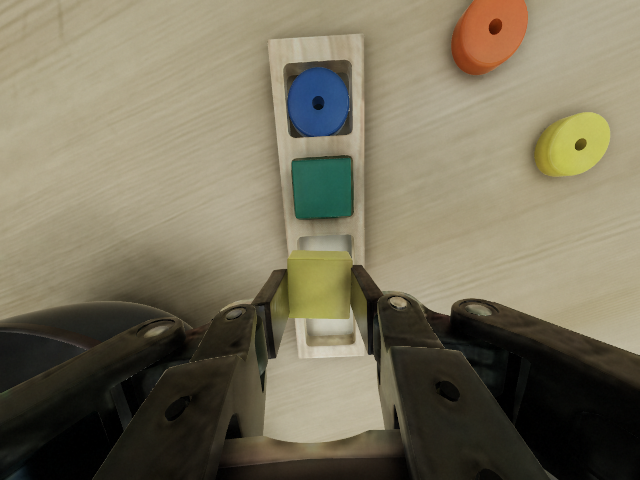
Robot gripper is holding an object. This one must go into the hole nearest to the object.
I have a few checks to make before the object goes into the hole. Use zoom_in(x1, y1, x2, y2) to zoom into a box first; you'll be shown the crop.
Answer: zoom_in(250, 220, 380, 350)
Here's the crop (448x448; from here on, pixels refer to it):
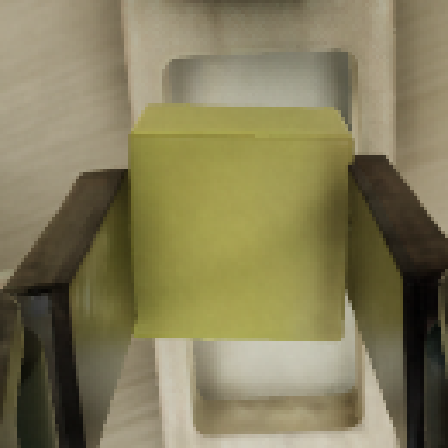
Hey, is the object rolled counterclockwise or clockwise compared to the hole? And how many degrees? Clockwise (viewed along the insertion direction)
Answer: clockwise, 4 deg
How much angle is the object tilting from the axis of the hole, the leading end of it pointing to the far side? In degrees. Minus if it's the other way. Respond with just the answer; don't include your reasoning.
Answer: 2
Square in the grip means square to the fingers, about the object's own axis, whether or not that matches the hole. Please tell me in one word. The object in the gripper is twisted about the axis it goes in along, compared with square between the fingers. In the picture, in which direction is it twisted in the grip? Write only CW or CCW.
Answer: CW
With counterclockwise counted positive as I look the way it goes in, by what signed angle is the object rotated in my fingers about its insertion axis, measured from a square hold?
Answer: -5°
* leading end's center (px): x=239, y=196
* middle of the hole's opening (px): x=264, y=145
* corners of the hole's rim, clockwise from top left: x=160, y=57, x=360, y=47, x=362, y=227, x=175, y=236
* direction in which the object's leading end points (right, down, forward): [0.00, -0.19, 0.98]
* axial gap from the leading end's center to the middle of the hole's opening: 26 mm
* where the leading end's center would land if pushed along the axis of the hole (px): x=240, y=144
